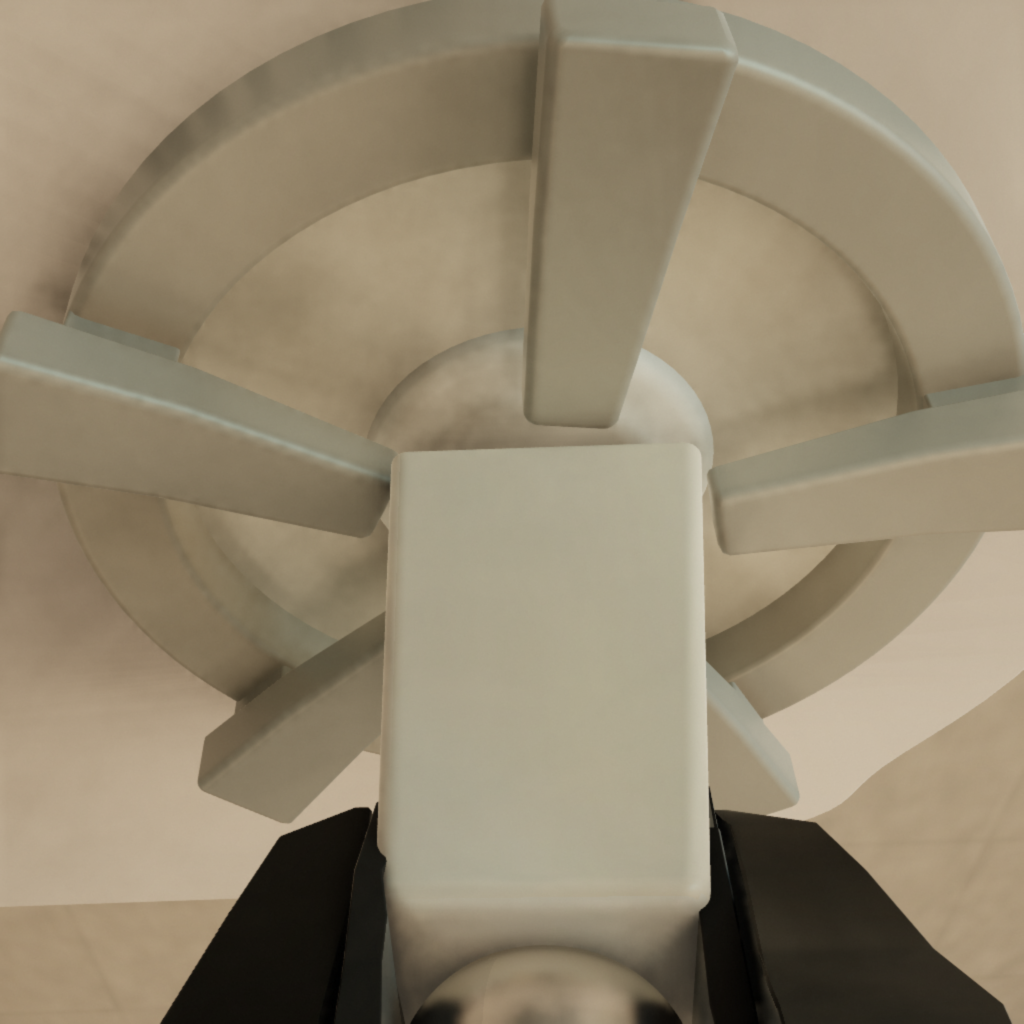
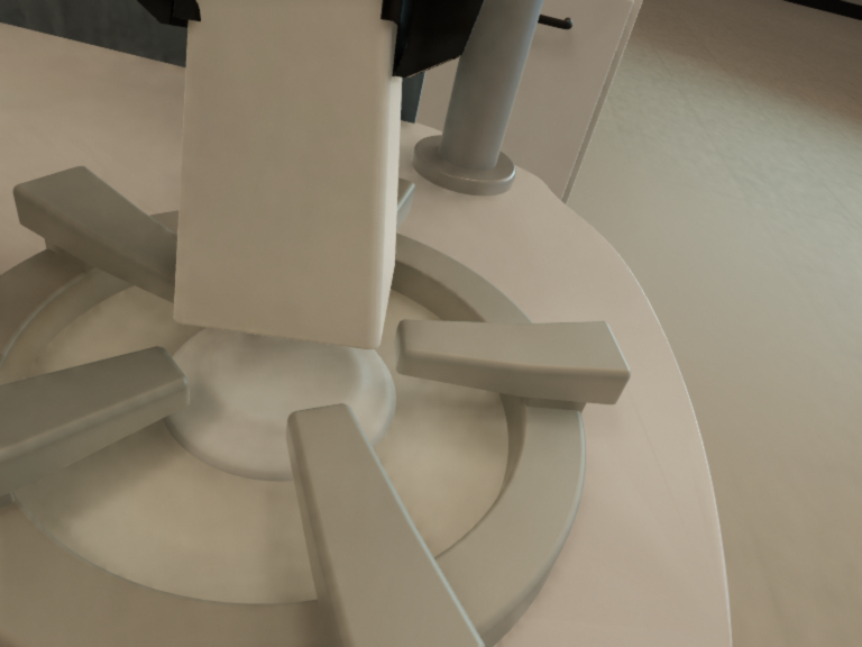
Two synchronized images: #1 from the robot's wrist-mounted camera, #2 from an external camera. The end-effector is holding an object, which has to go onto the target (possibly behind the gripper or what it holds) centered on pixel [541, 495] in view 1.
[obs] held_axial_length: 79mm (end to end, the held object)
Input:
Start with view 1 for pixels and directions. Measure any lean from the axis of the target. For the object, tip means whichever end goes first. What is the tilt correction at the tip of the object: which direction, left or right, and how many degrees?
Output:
Left, 3°
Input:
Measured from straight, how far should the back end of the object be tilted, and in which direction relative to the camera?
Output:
7°, away from the camera
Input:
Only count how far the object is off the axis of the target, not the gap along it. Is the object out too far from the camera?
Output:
No
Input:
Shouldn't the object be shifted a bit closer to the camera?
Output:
No
